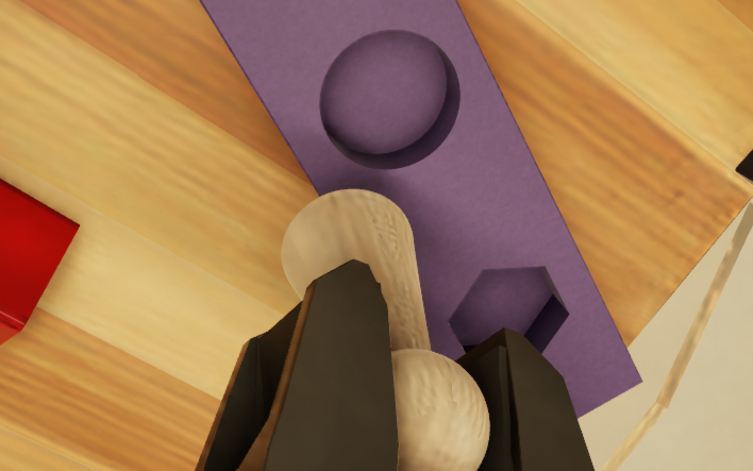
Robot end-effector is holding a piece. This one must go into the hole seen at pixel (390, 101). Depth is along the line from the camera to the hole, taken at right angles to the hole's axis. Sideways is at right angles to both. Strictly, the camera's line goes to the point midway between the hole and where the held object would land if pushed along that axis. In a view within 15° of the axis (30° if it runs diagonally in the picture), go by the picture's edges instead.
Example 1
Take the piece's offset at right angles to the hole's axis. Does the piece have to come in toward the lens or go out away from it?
in
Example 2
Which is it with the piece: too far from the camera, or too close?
Too far from the camera, 10.6 mm.
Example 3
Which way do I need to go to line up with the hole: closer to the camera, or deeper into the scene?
Closer to the camera.
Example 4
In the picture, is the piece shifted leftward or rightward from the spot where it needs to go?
It's shifted leftward.
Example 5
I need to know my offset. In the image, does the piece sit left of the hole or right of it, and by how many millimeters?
Left of it, 21.0 mm
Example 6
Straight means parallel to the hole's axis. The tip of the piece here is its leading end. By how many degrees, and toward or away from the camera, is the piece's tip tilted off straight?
4 degrees, toward the camera.
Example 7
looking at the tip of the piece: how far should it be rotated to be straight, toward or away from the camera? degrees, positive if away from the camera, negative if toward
+4°
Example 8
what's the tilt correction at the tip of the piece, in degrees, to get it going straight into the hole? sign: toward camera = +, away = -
-4°
